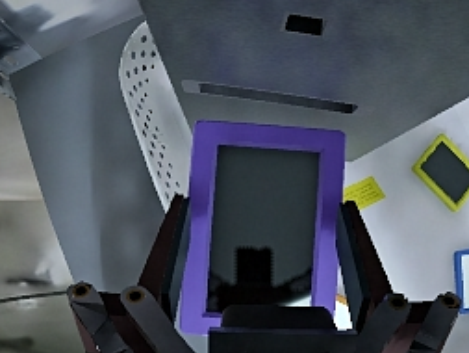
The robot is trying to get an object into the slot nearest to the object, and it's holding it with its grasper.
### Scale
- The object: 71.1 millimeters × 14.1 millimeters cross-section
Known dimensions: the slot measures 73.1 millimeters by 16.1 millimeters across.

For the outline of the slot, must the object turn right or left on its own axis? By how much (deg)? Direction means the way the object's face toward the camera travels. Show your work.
Across its leading end, its midline runs from (196, 120) to (343, 132)
Matched to the slot, that would run from (195, 120) to (343, 132)
So it's rolled about 2° left
Answer: Right, 2°

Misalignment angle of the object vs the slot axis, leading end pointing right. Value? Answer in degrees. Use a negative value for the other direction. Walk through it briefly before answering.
Leading end at (270, 126)
50 mm back along its center line: (263, 233)
If it were straight, that would be at (257, 232)
The difference has a component of 6.0 px right
At about 2.18 px/mm, that's 6.0 / 2.18 = 2.8 mm
Its back end leans asin(2.8 / 50) = 3° that way, so its leading end points left
Answer: -3

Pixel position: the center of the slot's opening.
(278, 98)

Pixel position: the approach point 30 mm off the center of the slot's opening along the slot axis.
(270, 162)

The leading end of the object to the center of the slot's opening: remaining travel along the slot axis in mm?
11.6 mm

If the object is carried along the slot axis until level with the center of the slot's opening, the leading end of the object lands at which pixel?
(273, 102)

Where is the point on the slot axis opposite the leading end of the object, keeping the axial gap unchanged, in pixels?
(275, 122)
